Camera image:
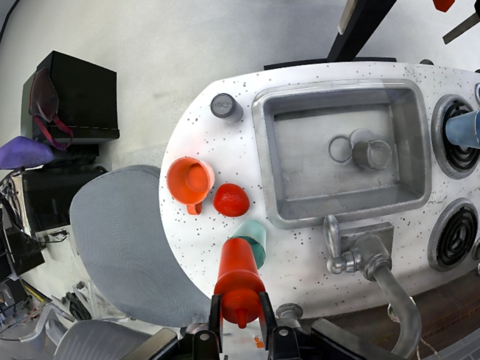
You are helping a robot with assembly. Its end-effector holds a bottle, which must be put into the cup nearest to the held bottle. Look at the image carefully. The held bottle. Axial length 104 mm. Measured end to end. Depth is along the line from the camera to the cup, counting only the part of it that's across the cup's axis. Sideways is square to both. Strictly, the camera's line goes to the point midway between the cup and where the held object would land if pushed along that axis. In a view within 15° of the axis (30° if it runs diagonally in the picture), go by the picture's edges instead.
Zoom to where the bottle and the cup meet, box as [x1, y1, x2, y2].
[170, 190, 310, 330]
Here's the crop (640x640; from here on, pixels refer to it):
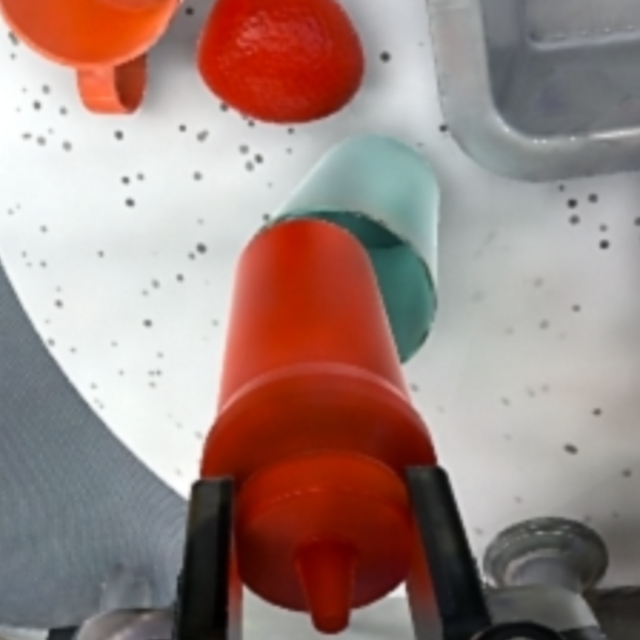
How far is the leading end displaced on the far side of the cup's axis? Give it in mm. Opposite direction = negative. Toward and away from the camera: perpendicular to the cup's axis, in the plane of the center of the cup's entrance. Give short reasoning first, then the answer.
Leading end at (303, 278), cup at (333, 298)
Gap along the axis ≈ 8.7 mm
Pushed straight in, it lands at (311, 261)
Its miss has a component of 26.2 px to the near side
Scale that way ≈ 3.65 px/mm
Offset = 26.2 / 3.65 = 7.2 mm
Answer: -7.2
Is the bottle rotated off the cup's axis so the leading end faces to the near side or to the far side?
far side
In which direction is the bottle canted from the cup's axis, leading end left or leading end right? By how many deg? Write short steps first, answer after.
Leading end at (303, 278)
50 mm back along its center line: (313, 404)
If it were straight, that would be at (244, 402)
The difference has a component of 63.8 px right
At about 5.62 px/mm, that's 63.8 / 5.62 = 11.4 mm
Its rear end leans asin(11.4 / 50) = 13° that way, so its leading end points left
Answer: 13° left
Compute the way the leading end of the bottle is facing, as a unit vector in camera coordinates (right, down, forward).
[-0.05, -0.14, 0.99]
